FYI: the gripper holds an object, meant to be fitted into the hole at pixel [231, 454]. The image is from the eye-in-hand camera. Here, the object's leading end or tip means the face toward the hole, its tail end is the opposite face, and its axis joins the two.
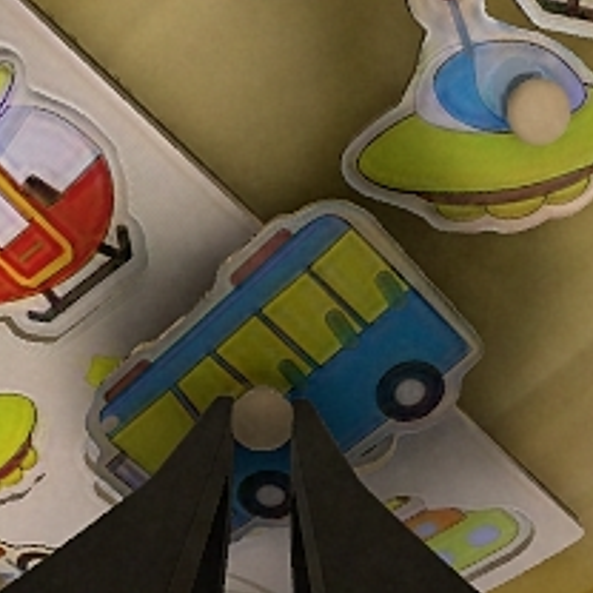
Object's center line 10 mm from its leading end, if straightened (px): [264, 433]

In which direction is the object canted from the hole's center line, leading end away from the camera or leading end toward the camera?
Away
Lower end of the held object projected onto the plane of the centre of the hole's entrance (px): [269, 370]
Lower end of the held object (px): [266, 400]

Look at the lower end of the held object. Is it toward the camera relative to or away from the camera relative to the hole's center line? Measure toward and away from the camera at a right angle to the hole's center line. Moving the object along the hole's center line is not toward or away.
Toward
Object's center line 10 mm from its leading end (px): [264, 427]
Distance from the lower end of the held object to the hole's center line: 26.7 mm
